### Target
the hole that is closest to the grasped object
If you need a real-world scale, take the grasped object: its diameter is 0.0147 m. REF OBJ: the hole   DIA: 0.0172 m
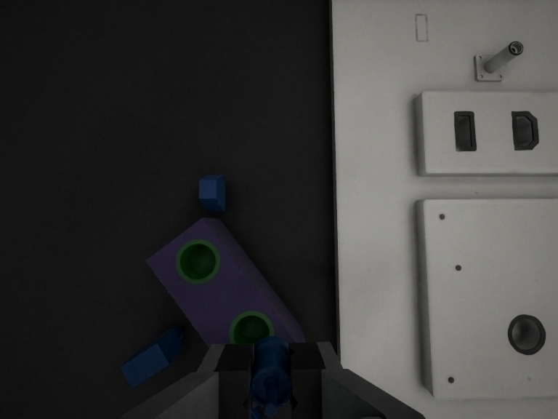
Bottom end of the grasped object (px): [271, 354]
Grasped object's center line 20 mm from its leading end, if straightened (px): [270, 395]
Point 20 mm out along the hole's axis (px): [246, 359]
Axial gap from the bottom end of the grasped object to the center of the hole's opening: 23.0 mm
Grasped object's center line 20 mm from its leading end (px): [270, 402]
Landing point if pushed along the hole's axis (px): [272, 325]
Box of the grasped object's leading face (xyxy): [252, 335, 291, 373]

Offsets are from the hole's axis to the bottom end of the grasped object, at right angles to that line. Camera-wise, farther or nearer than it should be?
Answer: Nearer
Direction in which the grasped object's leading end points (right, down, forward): [-0.02, -0.03, 1.00]
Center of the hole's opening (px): [251, 333]

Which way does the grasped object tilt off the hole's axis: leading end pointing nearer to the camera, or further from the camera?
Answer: Nearer

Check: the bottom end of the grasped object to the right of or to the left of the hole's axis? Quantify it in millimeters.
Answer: Right, 9.4 mm
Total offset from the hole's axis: 10.6 mm
